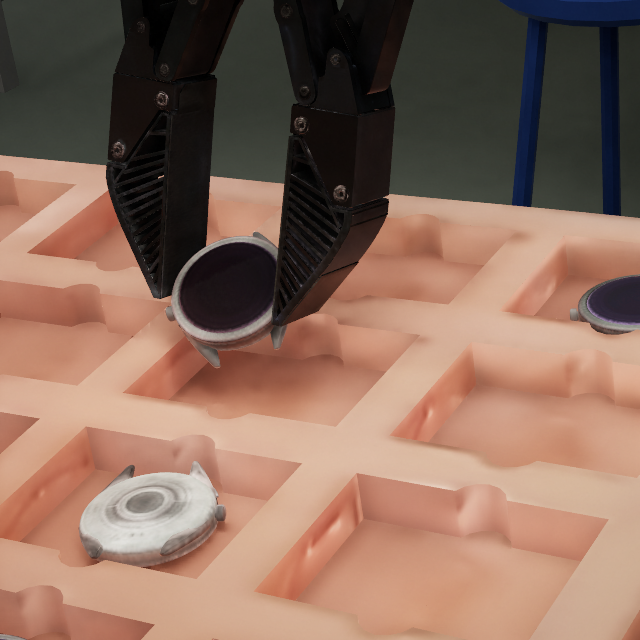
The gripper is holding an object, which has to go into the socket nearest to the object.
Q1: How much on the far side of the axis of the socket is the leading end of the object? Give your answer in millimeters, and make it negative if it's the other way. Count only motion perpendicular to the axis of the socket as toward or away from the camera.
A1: 24.5

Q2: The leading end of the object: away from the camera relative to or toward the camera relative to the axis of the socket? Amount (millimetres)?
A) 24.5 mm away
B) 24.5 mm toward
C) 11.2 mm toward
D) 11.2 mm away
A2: A

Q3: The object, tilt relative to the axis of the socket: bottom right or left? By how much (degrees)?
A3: right, 12 deg

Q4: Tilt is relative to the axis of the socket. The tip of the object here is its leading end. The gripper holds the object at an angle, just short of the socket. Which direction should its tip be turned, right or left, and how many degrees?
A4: Left, 12 degrees

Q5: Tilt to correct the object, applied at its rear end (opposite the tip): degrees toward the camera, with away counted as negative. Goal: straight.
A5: -29°
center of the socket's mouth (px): (272, 365)
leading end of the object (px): (239, 302)
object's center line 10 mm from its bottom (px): (229, 286)
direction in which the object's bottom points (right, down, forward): [0.28, 0.52, 0.81]
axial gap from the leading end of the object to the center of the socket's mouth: 12.7 mm
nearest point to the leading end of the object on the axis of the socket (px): (266, 331)
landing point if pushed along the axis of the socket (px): (245, 335)
